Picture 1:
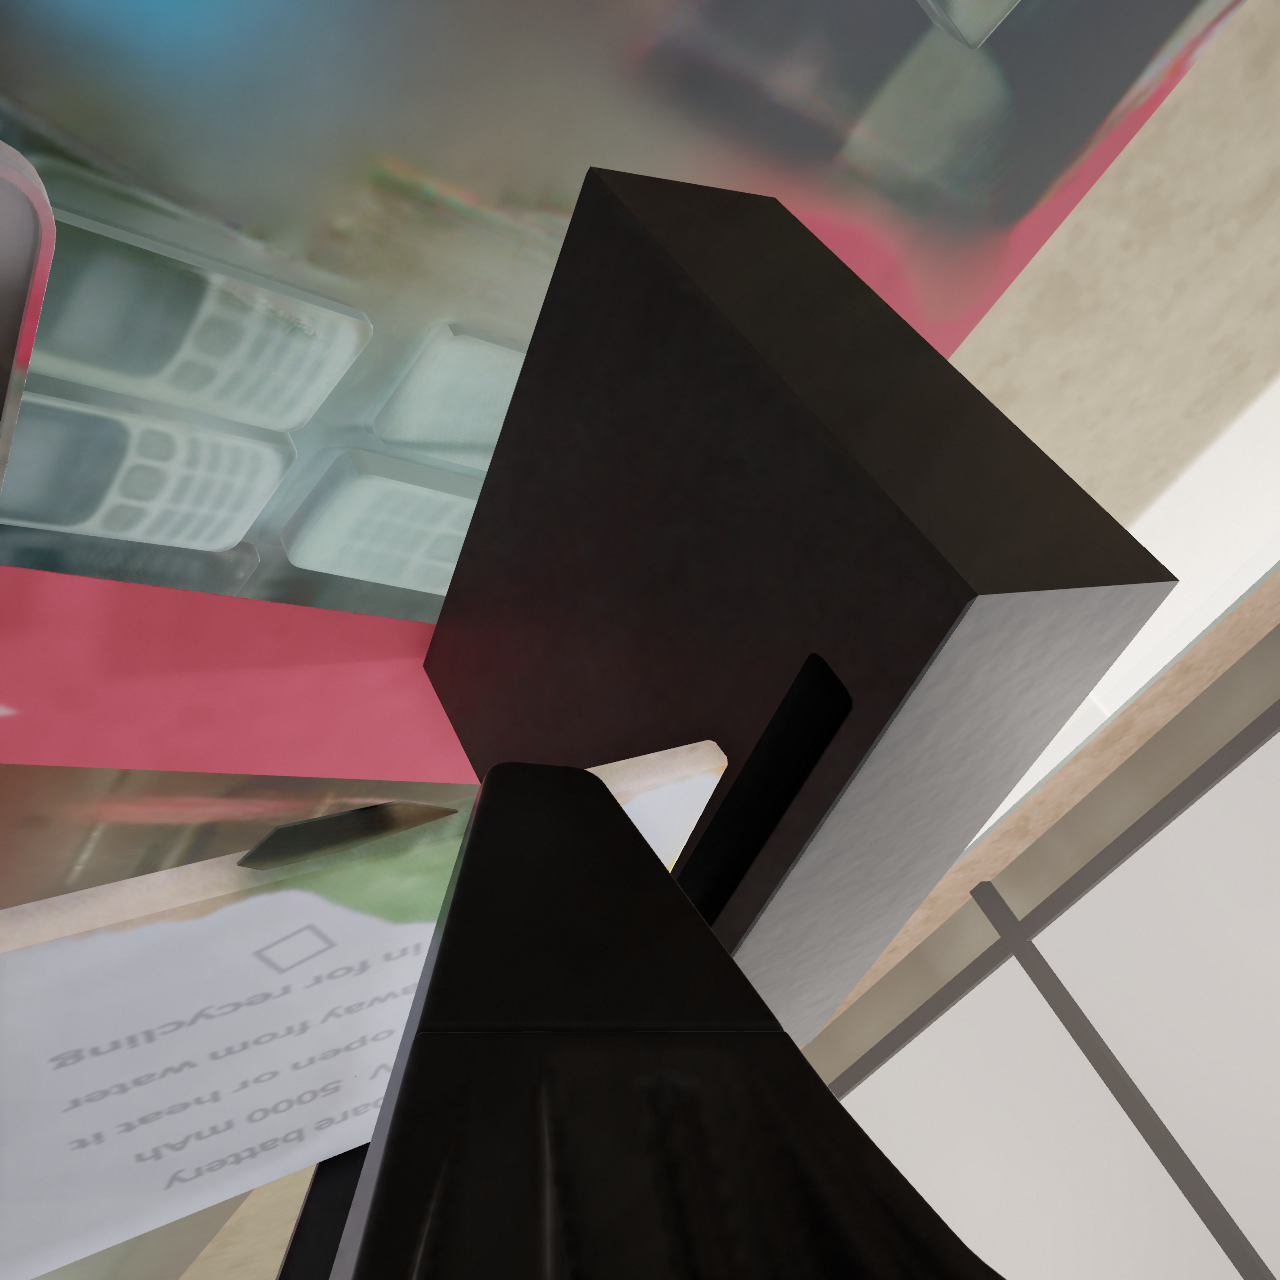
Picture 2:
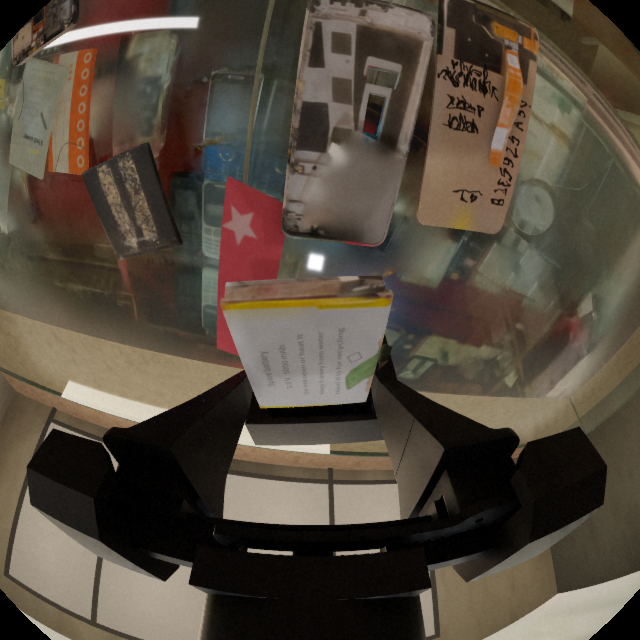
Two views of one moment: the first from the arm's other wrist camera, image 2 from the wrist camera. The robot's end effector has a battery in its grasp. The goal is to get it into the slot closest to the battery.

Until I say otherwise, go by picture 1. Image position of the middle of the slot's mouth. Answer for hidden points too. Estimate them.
(723, 854)
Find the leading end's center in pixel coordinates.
(635, 917)
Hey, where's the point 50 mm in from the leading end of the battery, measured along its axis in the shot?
(229, 1051)
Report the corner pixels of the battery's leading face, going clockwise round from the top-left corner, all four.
(713, 740), (735, 769), (573, 1059), (558, 1033)
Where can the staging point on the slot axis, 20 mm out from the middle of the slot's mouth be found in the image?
(590, 882)
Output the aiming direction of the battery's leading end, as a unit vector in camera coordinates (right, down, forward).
[0.79, -0.13, 0.59]
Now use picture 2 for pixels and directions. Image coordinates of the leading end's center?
(312, 403)
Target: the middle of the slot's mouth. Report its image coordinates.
(320, 409)
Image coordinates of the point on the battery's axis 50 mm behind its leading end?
(309, 352)
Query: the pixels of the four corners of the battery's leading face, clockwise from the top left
(261, 402), (363, 396), (364, 403), (261, 409)
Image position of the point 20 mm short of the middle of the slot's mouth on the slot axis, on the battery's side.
(320, 392)
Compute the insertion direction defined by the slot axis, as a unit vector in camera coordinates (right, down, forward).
[0.00, 0.73, 0.68]
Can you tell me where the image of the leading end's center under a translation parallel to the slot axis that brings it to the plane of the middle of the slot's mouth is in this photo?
(313, 414)
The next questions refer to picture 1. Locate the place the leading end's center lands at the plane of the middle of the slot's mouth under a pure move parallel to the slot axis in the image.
(722, 897)
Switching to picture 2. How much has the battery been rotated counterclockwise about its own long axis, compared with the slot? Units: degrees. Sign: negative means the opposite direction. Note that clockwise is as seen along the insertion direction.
1
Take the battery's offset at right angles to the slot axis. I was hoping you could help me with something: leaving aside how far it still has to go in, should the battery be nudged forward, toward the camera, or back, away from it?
back
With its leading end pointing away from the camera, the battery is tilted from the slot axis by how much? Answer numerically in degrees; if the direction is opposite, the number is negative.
5
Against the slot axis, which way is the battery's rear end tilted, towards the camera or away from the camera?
towards
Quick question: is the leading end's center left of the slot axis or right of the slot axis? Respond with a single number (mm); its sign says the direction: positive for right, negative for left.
-4.5
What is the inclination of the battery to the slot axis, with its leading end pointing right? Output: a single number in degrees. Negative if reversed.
0
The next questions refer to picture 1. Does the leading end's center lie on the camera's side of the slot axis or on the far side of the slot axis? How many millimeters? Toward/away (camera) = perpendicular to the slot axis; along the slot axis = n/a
far side, 2.3 mm
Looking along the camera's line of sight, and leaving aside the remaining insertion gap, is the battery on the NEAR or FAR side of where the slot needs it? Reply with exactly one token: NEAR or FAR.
FAR
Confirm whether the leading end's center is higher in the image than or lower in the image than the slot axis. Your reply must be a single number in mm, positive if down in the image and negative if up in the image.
5.2
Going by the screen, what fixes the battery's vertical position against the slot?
Bring it higher
